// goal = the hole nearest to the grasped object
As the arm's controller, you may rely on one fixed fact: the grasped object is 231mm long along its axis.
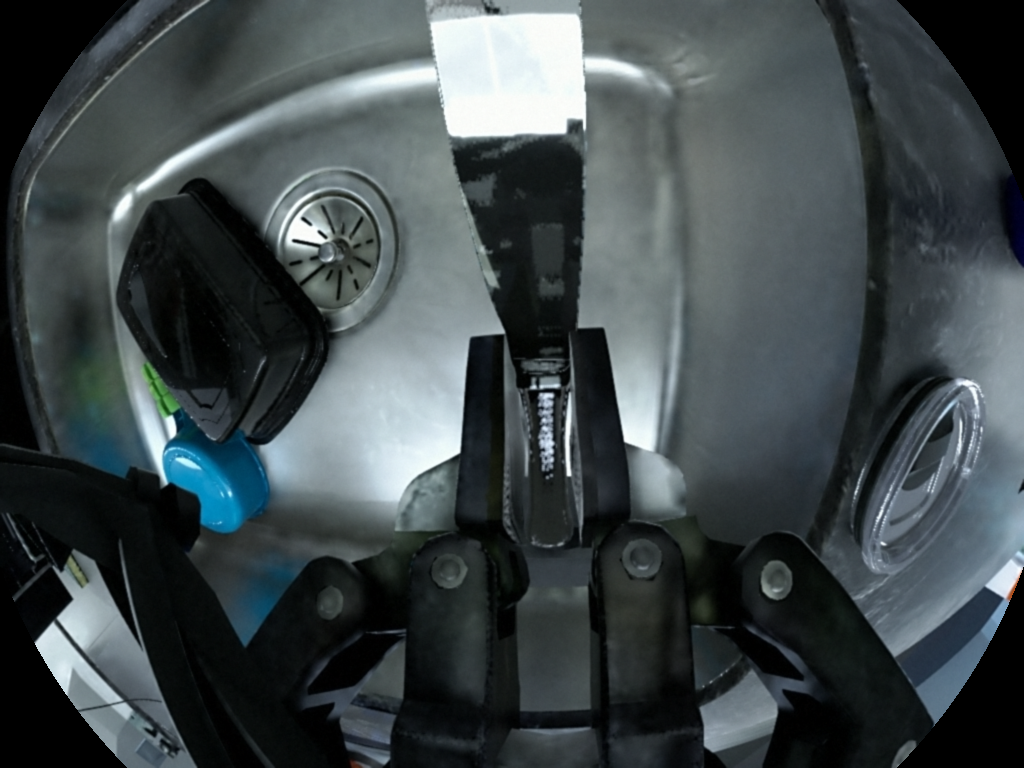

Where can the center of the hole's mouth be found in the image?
(560, 537)

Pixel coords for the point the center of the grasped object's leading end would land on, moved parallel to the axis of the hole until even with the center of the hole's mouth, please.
(548, 545)

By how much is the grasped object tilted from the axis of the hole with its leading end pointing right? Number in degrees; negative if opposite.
1.1

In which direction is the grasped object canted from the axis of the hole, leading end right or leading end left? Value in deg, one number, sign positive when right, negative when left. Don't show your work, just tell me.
1.1

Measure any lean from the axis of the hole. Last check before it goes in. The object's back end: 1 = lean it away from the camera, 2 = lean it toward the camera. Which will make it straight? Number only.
1

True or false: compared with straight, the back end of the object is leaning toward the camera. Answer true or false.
true

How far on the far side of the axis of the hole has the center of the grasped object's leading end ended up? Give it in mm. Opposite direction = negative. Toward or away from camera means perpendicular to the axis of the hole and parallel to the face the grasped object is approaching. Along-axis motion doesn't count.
-4.4

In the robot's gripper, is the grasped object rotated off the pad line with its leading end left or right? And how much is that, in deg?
left, 2.7°

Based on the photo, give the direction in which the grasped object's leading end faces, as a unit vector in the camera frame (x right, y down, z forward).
[0.09, 0.67, 0.74]

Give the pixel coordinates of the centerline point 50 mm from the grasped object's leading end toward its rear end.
(548, 495)

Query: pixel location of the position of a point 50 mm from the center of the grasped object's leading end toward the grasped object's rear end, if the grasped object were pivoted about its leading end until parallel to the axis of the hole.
(551, 489)

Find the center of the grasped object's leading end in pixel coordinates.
(549, 539)
